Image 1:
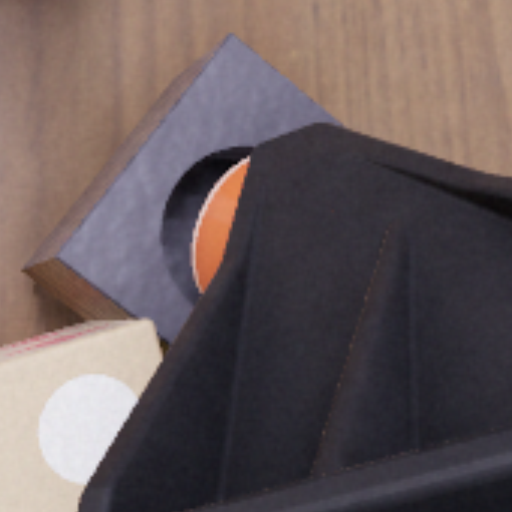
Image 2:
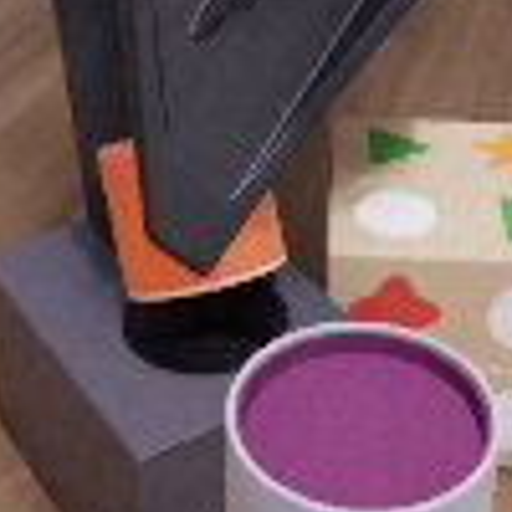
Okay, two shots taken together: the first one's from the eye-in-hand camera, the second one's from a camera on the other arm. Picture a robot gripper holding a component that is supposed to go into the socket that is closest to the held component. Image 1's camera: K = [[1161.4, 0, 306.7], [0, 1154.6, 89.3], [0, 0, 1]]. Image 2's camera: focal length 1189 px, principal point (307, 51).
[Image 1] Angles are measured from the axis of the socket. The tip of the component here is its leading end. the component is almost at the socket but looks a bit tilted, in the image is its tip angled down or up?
its tip is angled up.
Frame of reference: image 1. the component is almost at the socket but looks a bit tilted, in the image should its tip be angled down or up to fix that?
its tip should be angled down.
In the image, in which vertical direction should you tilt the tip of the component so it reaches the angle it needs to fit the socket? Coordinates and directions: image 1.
Down
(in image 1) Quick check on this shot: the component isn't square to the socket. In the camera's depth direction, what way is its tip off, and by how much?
Toward the camera, 16.6°
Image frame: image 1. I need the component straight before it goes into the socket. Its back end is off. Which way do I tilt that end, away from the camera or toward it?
Toward the camera.
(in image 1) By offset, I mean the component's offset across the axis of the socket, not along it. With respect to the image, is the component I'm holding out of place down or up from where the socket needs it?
down
